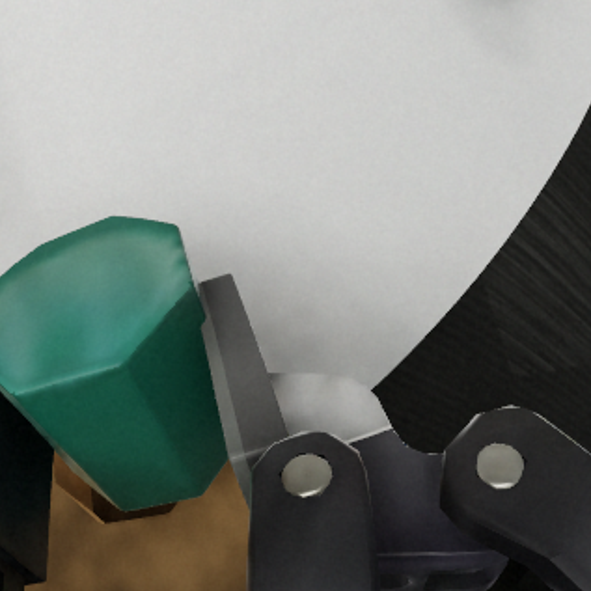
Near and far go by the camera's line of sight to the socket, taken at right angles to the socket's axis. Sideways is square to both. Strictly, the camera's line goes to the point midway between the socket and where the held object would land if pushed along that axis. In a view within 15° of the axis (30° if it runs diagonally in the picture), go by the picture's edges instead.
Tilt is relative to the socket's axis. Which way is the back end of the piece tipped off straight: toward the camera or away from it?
The back end is tipped away from the camera.
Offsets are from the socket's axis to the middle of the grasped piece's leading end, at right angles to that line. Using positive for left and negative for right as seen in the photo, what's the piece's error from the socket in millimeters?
-7 mm
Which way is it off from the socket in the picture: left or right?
Right
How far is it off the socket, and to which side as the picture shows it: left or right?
7 mm to the right
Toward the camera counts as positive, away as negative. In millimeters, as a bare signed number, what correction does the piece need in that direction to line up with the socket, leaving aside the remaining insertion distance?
-9
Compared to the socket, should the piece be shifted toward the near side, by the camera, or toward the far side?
Toward the far side, 9 mm.
